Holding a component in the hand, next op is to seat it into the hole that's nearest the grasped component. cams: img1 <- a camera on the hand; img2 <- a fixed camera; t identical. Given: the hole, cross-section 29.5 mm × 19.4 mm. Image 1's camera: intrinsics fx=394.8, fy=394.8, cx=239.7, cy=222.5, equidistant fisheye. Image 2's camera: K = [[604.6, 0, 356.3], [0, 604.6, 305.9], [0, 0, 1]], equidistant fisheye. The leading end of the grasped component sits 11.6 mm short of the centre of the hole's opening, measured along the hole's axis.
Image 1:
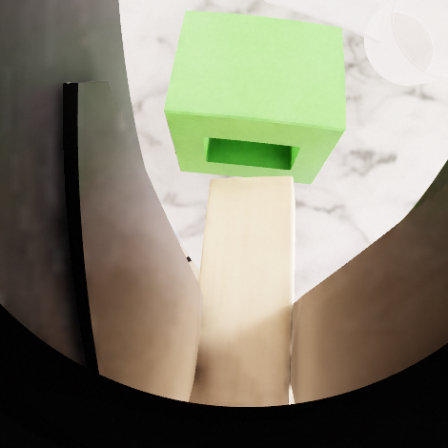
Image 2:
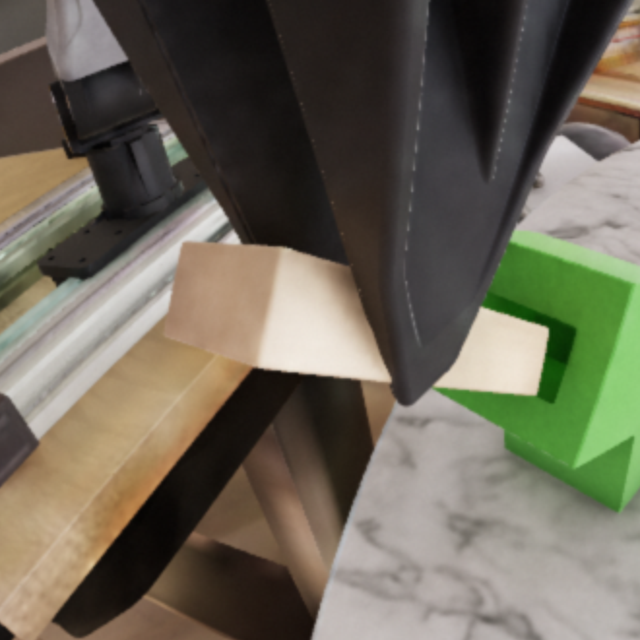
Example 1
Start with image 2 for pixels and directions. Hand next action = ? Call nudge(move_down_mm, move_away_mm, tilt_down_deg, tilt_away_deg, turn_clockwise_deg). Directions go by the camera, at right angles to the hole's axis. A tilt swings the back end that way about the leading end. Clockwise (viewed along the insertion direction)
nudge(-1.1, 1.9, 10, 7, 13)
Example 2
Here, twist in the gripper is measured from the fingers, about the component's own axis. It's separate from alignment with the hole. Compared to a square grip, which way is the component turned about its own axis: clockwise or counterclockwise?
counterclockwise
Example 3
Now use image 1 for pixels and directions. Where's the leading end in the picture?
[254, 189]
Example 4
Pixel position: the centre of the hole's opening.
[250, 154]
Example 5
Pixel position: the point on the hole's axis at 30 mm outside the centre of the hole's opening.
[241, 246]
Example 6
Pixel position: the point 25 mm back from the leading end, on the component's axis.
[249, 264]
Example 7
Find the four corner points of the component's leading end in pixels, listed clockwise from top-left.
[209, 177], [292, 174], [295, 200], [219, 201]
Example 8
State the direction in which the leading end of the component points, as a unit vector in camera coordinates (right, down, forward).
[0.06, -0.89, 0.45]
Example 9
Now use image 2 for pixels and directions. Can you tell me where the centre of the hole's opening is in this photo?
[515, 344]
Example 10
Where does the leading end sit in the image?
[495, 353]
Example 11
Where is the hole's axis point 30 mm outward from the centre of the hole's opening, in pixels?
[435, 357]
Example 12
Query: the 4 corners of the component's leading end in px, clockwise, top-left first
[456, 313], [550, 328], [537, 396], [444, 375]
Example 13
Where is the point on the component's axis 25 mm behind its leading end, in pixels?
[431, 340]
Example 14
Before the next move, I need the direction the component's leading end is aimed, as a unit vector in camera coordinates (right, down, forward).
[0.67, 0.16, 0.72]
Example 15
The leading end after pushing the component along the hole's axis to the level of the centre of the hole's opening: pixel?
[522, 348]
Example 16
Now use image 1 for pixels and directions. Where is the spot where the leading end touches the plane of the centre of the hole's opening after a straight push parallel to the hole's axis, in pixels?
[256, 155]
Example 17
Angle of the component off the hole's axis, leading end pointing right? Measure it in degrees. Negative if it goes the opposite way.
-1
